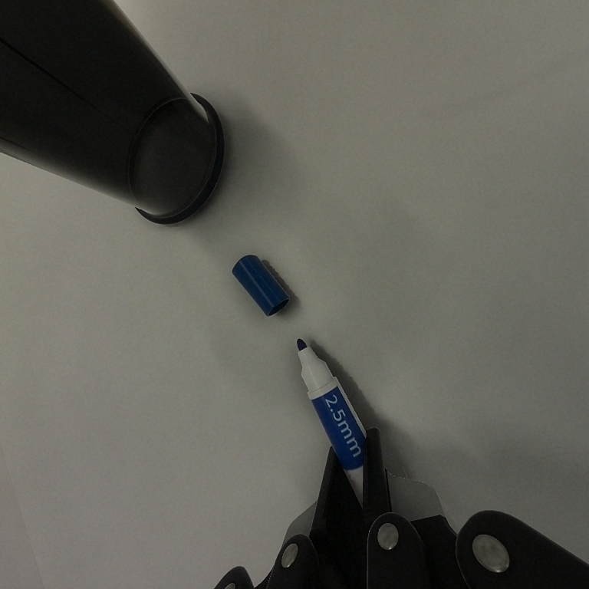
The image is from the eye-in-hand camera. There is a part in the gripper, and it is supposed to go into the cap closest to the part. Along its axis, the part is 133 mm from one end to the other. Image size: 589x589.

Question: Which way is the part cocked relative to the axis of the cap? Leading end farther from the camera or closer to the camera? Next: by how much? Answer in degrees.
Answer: farther, 6.5°
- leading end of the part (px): [298, 338]
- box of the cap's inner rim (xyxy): [268, 299, 288, 315]
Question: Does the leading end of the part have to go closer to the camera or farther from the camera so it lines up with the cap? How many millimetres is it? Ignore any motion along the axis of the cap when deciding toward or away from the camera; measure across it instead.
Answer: Unclear from this view: somewhere between 5.0 mm closer and 6.0 mm farther. A closer look or another angle would help.
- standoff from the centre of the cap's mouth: 19.5 mm
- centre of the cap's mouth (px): [278, 307]
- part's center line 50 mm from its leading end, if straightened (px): [366, 425]
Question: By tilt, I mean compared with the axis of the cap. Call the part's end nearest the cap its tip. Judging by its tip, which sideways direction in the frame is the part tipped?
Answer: Right
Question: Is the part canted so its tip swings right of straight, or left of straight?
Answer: Right
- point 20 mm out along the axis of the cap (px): [302, 336]
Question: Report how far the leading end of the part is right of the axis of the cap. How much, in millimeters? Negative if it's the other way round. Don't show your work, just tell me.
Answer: -2.3
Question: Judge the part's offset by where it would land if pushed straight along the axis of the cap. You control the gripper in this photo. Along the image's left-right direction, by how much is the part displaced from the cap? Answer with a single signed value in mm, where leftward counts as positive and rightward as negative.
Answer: +2.3 mm
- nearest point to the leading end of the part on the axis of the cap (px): [301, 335]
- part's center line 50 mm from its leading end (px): [352, 444]
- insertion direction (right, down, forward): [-0.63, -0.75, 0.21]
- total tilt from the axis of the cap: 13.1°
